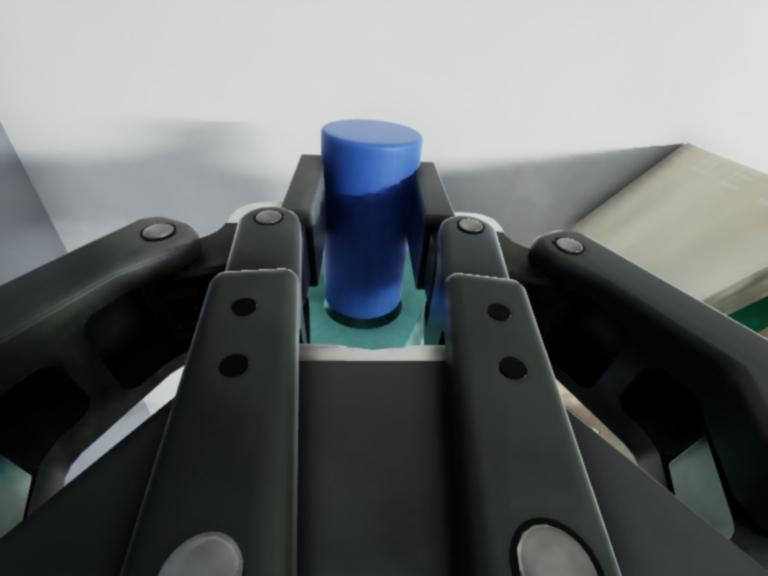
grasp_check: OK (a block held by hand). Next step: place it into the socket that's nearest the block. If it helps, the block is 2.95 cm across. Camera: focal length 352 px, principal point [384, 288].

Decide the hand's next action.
It's lined up and straight, so push it straight in.
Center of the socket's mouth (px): [363, 302]
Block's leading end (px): [362, 294]
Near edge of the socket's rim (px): [362, 329]
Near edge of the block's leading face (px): [361, 320]
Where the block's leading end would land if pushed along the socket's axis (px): [362, 302]
